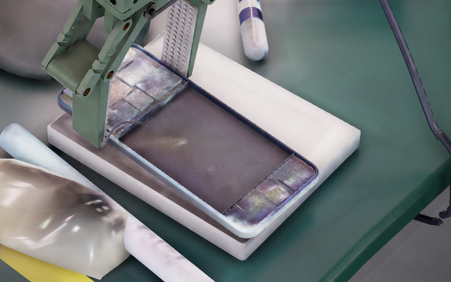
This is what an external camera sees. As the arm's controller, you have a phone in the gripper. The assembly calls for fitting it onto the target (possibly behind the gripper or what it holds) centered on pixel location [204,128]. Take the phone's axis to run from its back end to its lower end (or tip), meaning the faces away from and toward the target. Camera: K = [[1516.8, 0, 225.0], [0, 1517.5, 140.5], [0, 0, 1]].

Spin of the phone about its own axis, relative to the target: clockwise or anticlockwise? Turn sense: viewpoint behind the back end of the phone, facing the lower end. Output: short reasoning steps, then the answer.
Across its lower end, its midline runs from (91, 73) to (286, 210)
Matched to the target, that would run from (86, 77) to (291, 205)
So it's rolled about 3° clockwise
Answer: Clockwise

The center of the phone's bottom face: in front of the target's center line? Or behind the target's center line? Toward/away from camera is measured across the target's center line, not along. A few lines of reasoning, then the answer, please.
Lower end at (185, 139), target at (204, 128)
Gap along the axis ≈ 5.7 mm
Pushed straight on, it lands at (185, 145)
Its miss has a component of 18.0 px toward the viewer
Scale that way ≈ 1.1 px/mm
Offset = 18.0 / 1.1 = 16.4 mm
Answer: In front

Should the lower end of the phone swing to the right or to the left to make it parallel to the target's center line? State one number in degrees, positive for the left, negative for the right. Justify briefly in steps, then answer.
Lower end at (185, 139)
20 mm back along its center line: (187, 118)
If it were straight, that would be at (186, 117)
The difference has a component of 1.1 px to the right
At about 1.57 px/mm, that's 1.1 / 1.57 = 0.7 mm
Its back end leans asin(0.7 / 20) = 2° that way, so its lower end points to the left
Answer: -2

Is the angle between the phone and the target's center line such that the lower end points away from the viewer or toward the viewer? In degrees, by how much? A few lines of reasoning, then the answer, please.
If it were straight, the phone would be seen about 44° from end-on
It's seen about 42° from end-on
Its back end leans 44 - 42 = 2° toward the viewer, so its lower end points away from the viewer
Answer: Away, 2 deg
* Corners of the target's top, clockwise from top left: (45, 126), (170, 24), (362, 129), (243, 247)
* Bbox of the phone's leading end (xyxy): [51, 45, 324, 244]
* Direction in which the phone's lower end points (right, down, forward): [-0.06, 0.67, 0.74]
